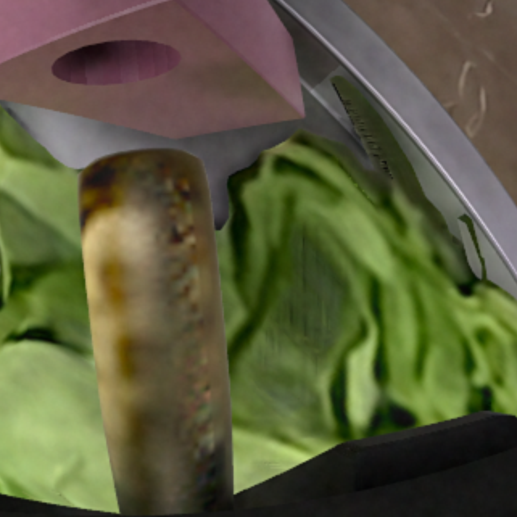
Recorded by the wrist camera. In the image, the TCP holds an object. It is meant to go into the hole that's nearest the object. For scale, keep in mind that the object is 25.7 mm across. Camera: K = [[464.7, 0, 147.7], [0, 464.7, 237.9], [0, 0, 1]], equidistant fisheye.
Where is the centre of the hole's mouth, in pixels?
(116, 65)
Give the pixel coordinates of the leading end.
(140, 160)
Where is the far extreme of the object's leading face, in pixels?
(140, 172)
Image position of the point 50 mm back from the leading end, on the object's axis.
(166, 411)
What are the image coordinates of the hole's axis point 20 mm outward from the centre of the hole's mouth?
(125, 158)
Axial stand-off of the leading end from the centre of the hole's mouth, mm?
21.1 mm
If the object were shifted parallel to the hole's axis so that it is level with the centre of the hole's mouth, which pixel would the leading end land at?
(129, 60)
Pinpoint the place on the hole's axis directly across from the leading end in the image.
(126, 163)
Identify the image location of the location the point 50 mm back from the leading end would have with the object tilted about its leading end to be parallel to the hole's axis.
(165, 404)
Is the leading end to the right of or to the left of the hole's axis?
Right
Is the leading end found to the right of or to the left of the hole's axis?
Right
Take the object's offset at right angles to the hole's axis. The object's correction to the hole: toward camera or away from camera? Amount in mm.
Away from camera, 2.4 mm.
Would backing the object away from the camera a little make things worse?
No
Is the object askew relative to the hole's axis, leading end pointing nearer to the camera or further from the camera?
Further
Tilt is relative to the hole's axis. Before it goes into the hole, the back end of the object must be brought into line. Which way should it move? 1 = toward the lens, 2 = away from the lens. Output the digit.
2
